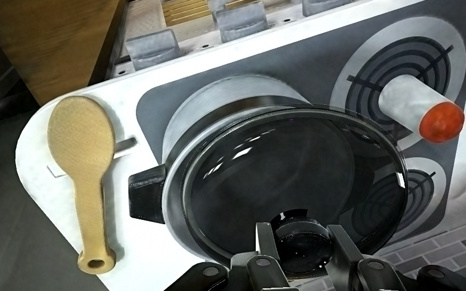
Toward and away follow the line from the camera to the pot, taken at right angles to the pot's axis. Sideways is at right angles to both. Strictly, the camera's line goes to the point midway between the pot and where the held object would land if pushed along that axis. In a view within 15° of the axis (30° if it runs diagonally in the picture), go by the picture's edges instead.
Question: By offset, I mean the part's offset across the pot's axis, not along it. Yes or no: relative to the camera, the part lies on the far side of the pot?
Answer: No
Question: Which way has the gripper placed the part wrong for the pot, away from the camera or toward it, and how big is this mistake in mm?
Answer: Toward the camera, 13.6 mm.
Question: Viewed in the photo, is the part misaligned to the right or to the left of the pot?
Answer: Right
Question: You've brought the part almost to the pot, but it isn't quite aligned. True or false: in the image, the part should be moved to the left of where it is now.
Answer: True
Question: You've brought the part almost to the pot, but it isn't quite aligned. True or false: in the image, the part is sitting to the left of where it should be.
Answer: False
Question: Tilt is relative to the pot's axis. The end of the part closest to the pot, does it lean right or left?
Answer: It leans right.
